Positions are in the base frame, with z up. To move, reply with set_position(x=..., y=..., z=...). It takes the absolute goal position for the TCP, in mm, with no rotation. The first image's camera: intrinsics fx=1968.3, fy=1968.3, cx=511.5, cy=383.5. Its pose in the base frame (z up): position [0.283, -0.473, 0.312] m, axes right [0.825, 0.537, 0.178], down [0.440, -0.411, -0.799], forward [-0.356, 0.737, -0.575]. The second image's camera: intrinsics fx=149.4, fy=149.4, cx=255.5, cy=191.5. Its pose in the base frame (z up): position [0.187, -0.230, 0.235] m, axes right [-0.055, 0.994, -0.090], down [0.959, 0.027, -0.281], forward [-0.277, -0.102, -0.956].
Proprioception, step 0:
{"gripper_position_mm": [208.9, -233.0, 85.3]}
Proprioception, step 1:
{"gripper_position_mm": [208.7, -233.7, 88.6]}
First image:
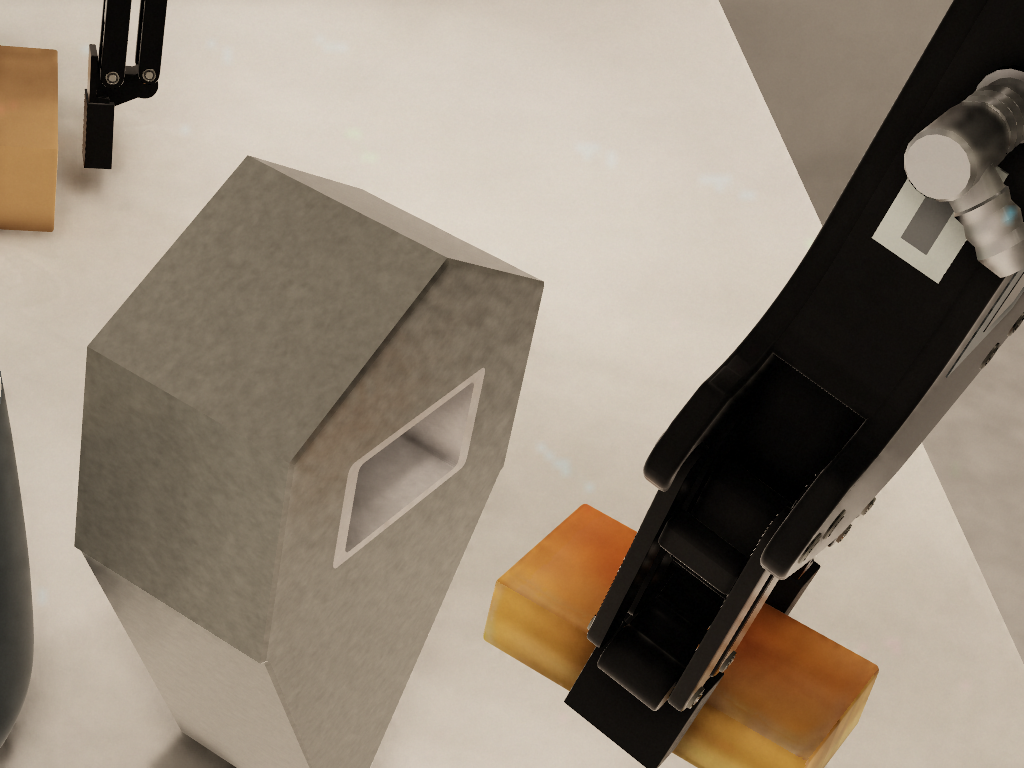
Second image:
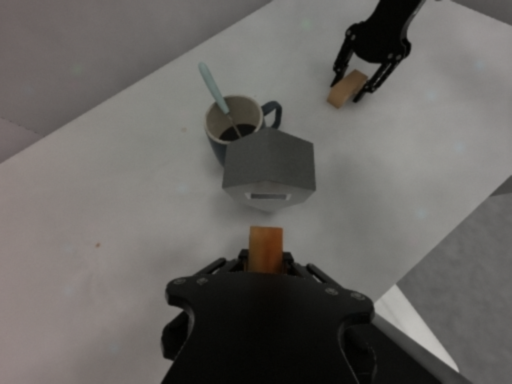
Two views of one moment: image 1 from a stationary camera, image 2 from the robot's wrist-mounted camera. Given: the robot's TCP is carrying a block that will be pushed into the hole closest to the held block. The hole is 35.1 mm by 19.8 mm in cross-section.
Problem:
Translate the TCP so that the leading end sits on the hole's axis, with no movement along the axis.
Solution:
set_position(x=208.7, y=-233.3, z=95.1)
